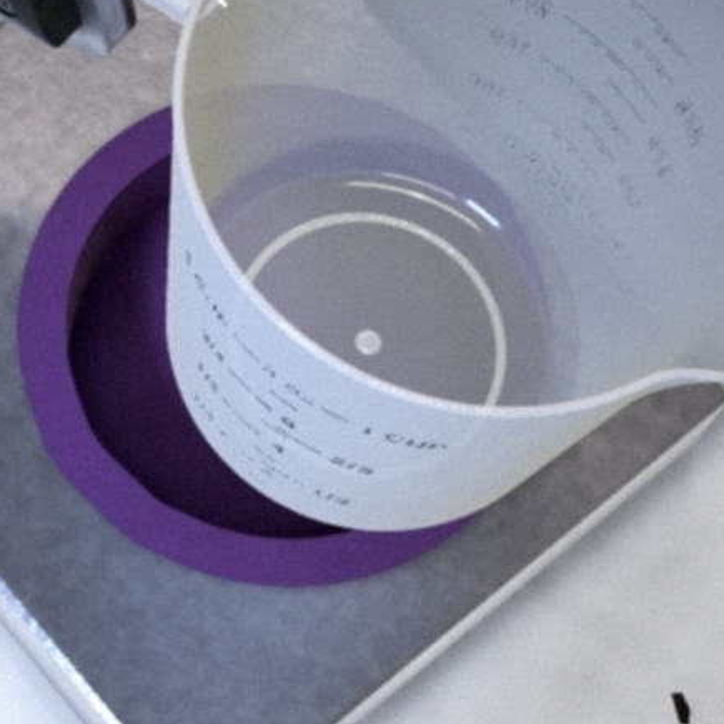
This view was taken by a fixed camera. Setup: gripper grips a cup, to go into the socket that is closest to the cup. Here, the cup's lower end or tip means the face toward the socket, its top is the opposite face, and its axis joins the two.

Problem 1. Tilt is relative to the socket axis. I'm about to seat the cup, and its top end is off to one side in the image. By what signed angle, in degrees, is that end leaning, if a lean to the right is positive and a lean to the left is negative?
4°
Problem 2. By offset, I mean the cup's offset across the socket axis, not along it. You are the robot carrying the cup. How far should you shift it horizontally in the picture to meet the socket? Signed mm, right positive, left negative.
-14.0 mm
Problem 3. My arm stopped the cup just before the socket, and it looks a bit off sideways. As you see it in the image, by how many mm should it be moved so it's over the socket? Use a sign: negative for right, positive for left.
+14.0 mm
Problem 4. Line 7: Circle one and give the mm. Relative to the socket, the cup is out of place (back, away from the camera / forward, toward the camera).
Forward, toward the camera, 1.4 mm
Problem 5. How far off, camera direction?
1.4 mm too close to the camera.
